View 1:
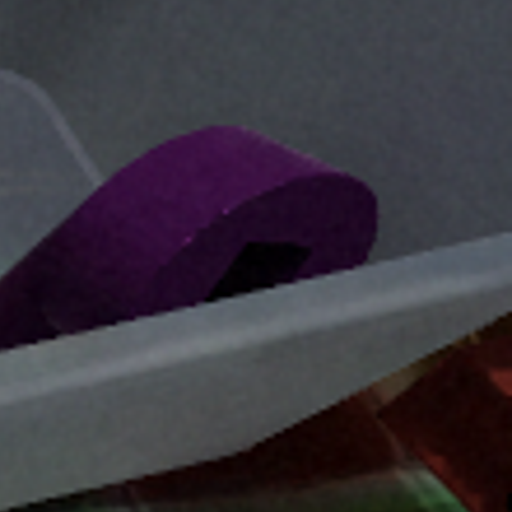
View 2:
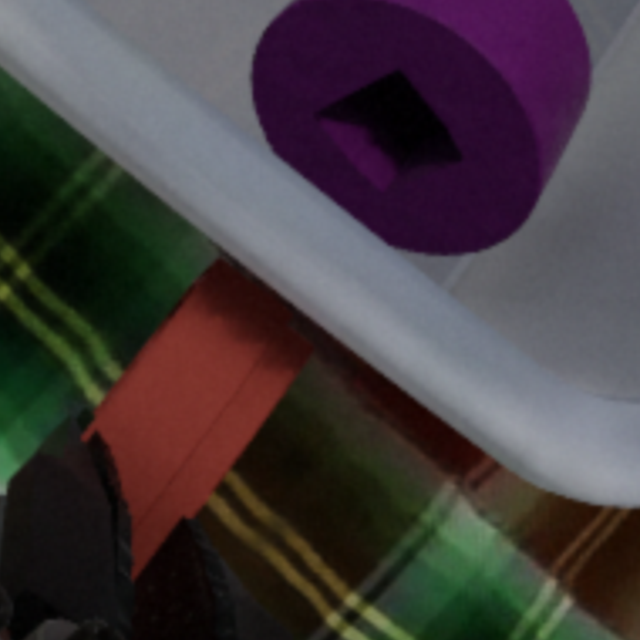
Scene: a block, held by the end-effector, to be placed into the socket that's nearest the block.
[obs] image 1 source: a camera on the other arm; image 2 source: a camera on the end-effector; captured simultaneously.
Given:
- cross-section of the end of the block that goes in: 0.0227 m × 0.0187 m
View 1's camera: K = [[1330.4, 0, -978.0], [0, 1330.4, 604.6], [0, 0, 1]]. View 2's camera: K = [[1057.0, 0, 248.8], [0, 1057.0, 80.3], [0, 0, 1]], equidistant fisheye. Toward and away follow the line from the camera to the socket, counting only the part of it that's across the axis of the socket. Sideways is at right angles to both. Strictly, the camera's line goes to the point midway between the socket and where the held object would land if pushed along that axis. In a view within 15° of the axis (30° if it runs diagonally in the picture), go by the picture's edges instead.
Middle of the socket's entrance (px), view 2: [388, 135]
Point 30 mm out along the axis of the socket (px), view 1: [354, 350]

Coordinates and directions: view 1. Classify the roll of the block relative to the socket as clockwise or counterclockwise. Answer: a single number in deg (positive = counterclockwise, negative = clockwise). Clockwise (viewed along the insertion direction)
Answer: 15

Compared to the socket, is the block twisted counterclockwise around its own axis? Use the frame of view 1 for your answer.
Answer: Yes
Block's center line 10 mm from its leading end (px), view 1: [491, 406]
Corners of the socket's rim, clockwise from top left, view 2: [311, 114], [399, 68], [469, 157], [378, 194]
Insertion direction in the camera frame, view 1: [-0.14, -0.65, 0.75]
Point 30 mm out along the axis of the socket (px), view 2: [309, 241]
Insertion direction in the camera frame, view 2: [0.52, -0.55, 0.65]

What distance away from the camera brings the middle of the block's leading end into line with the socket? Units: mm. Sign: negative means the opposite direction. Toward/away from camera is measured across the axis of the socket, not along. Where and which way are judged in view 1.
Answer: 5.2

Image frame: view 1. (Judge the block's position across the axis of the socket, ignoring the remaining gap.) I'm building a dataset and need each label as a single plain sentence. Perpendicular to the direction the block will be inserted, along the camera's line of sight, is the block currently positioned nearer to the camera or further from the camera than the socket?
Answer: It is positioned nearer to the camera.

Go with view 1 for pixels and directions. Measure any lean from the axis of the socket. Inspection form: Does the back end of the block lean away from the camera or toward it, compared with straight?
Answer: The back end leans 13° away from the camera.

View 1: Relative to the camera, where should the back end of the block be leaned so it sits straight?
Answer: Toward the camera
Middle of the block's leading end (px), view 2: [255, 307]
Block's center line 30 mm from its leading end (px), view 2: [133, 470]
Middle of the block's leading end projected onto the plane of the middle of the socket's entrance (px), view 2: [404, 109]
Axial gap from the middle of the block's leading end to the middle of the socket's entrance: 51.3 mm
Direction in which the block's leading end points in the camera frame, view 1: [-0.23, -0.84, 0.50]

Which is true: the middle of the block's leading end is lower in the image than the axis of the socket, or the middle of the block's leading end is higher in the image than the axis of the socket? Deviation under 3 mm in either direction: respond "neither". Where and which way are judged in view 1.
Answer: Higher

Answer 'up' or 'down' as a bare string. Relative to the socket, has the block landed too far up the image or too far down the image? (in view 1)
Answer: up
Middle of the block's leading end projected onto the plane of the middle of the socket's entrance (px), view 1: [257, 262]
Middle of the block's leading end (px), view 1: [455, 371]
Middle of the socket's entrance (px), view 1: [248, 289]
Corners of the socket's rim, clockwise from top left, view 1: [247, 242], [318, 244], [248, 335], [180, 333]
